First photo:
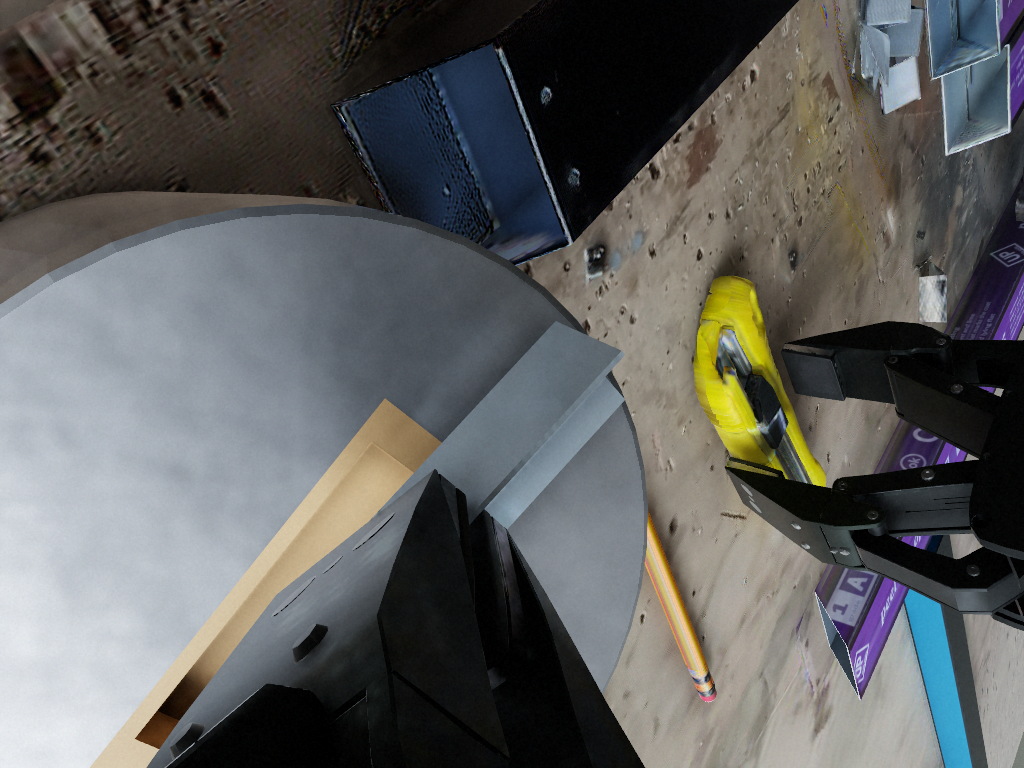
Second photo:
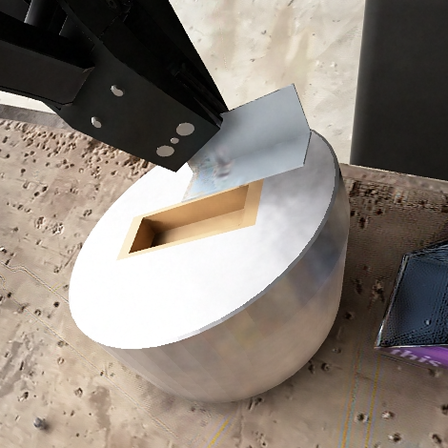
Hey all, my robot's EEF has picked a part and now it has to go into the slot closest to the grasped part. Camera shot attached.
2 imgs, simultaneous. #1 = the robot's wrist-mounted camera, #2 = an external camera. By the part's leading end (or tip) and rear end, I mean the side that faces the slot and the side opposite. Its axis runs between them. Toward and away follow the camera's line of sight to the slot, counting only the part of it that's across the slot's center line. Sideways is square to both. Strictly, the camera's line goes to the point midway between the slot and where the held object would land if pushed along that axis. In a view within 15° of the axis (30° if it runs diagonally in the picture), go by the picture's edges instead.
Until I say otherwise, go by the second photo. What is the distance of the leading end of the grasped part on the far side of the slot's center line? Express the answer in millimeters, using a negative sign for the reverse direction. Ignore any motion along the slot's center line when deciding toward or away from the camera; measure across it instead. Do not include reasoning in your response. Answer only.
-14
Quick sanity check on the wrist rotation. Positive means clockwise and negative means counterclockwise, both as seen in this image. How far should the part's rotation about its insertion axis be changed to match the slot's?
-4°
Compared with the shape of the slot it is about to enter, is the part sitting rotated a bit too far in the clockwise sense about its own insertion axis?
Yes
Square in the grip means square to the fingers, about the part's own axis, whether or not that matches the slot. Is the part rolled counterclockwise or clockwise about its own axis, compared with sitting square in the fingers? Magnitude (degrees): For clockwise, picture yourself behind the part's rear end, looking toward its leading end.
0°
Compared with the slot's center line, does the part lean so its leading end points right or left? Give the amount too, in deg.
right, 1°
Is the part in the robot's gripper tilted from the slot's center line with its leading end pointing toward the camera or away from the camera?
toward
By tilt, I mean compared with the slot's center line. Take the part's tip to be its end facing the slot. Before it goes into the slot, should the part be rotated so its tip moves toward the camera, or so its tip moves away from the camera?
It should be rotated so its tip moves away from the camera.
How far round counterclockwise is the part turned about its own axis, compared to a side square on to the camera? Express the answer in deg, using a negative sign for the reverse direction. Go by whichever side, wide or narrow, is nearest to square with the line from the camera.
-28
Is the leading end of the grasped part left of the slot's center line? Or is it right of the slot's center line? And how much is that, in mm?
right, 28 mm
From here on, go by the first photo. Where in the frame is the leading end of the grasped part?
(477, 483)
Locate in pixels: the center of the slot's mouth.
(315, 620)
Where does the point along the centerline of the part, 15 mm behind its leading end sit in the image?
(524, 527)
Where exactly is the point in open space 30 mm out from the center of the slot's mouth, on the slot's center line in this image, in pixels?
(382, 741)
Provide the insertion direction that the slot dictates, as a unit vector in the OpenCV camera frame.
[-0.46, -0.25, 0.85]
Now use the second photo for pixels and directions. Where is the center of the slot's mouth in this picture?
(186, 220)
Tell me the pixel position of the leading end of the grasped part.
(243, 170)
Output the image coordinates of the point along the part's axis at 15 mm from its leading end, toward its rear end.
(223, 132)
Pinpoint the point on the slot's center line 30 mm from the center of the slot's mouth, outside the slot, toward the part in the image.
(144, 157)
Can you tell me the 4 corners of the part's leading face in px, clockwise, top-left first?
(194, 173), (311, 133), (304, 165), (182, 203)
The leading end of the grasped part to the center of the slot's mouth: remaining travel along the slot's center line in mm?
13 mm
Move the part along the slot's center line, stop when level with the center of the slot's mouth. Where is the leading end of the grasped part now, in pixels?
(256, 198)
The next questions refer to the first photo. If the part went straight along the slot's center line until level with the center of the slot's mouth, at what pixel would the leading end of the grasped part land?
(441, 453)
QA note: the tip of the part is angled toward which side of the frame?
Right
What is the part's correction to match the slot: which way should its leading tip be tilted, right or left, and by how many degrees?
Left, 2 degrees
